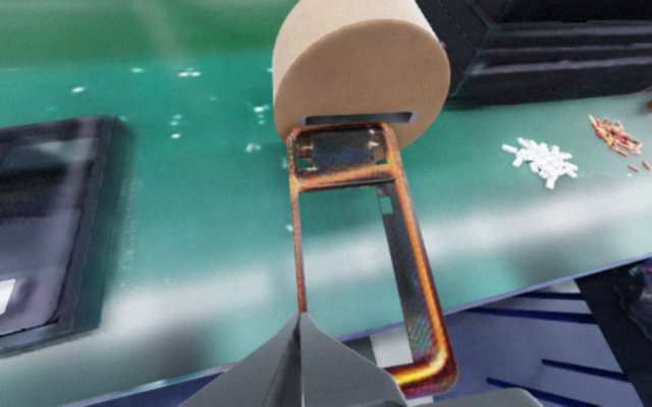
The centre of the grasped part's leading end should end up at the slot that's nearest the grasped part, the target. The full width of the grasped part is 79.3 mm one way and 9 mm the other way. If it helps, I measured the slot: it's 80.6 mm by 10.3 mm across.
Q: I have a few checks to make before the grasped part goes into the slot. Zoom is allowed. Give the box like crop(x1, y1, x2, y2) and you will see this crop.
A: crop(180, 67, 520, 407)
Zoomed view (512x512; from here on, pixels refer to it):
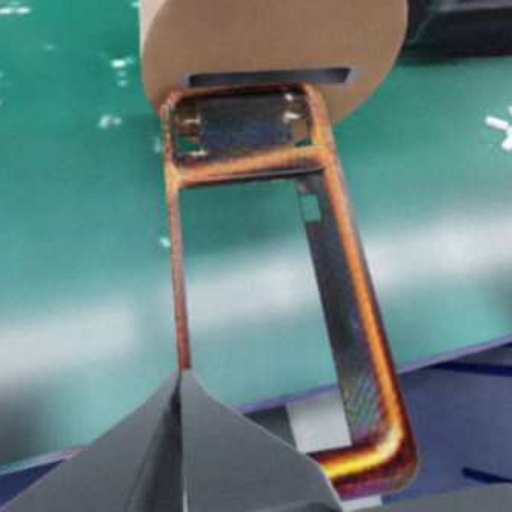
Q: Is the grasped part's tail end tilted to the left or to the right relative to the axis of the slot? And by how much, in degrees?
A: Left, 1.9°
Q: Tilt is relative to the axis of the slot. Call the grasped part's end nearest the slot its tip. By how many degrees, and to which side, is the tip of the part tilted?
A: 1.9° to the right
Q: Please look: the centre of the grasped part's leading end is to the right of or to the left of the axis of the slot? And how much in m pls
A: Left, 0.0159 m
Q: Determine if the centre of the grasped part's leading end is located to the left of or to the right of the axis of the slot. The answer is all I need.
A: Left
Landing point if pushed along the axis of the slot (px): (239, 89)
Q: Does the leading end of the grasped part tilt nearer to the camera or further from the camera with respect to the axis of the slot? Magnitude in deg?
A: Nearer, 5.3°
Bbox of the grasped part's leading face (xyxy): [173, 80, 305, 99]
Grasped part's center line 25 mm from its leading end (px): (247, 132)
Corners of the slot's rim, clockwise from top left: (188, 74), (352, 67), (344, 83), (189, 91)
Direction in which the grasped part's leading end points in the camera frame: [-0.12, -0.93, 0.34]
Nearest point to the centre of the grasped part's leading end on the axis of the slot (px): (270, 79)
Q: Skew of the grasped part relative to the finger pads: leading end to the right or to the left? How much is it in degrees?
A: 0.0°
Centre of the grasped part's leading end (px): (239, 89)
